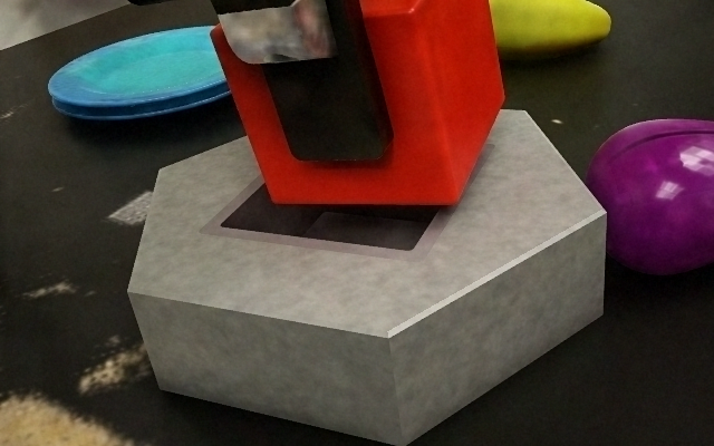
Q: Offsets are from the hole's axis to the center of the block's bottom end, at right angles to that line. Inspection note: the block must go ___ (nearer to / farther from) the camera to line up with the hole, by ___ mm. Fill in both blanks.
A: Nearer to, 5.5 mm

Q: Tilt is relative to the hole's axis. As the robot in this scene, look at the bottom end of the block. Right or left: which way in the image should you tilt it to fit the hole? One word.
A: left

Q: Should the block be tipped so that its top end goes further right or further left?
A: right

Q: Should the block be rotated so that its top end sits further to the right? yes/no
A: yes

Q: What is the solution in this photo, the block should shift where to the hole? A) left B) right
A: A

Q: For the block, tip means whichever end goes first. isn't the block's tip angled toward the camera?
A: no

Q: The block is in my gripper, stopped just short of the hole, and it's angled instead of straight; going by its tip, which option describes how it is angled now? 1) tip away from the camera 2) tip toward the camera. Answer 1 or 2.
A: 1
